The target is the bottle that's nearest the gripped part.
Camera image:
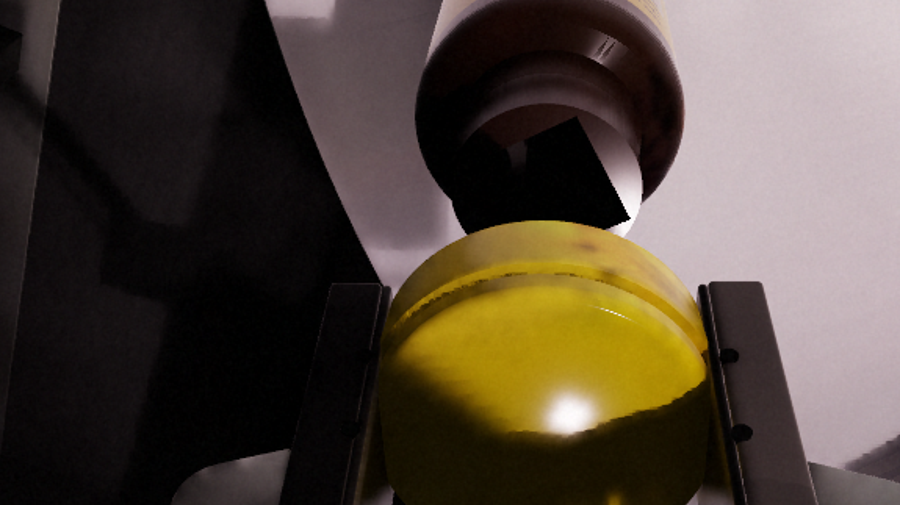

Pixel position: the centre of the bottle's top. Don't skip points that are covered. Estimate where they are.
(545, 191)
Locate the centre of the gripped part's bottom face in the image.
(541, 364)
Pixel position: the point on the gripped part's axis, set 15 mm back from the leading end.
(541, 444)
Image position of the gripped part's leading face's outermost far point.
(536, 487)
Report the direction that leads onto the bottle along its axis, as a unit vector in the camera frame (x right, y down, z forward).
[0.11, -0.57, 0.82]
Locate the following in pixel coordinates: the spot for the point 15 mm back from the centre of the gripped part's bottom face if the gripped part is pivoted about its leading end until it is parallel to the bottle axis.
(538, 448)
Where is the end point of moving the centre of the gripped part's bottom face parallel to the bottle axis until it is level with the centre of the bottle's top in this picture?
(548, 163)
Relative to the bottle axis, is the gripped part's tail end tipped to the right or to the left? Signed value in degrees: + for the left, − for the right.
-1
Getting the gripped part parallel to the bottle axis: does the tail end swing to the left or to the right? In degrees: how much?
left, 1°
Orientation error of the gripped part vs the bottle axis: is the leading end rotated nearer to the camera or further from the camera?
further
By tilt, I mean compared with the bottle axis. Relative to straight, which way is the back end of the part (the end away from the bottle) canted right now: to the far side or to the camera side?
Camera side
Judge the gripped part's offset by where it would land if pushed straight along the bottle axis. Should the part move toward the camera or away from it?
away
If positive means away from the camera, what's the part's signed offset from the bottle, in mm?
-5.2 mm
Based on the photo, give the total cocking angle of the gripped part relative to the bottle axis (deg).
3°
